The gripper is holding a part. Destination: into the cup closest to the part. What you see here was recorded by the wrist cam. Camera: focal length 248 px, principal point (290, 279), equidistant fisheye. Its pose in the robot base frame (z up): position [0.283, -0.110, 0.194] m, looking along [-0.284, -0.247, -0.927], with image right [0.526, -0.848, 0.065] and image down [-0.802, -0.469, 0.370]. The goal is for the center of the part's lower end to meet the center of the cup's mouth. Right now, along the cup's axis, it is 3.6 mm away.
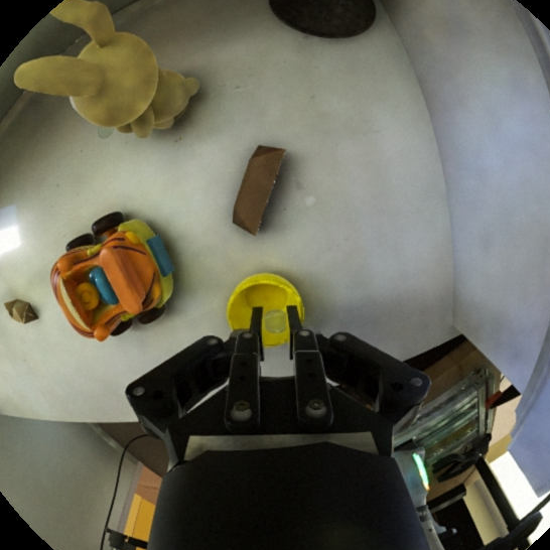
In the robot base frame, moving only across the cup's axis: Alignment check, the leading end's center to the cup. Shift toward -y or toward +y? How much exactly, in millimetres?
7 mm +y
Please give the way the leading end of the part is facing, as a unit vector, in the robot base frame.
[0.06, 0.05, -1.00]
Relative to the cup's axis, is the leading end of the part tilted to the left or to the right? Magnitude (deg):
1 deg left
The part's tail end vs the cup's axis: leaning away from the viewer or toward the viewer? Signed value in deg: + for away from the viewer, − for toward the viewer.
5
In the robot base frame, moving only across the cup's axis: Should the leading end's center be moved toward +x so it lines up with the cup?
No
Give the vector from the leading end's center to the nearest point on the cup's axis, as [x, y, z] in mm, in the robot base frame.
[-3.5, 6.9, 0.0]
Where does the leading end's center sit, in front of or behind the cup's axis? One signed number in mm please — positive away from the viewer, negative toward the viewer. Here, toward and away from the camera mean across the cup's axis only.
0
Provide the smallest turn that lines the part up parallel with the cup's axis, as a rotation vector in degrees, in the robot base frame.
[-3, 4, 0]
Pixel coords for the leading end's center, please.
(275, 319)
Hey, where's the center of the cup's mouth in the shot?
(265, 316)
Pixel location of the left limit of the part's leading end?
(262, 319)
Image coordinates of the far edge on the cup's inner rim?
(265, 345)
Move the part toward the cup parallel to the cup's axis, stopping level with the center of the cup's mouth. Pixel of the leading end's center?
(275, 317)
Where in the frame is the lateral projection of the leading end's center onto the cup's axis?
(265, 319)
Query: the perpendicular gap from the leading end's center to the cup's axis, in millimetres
8
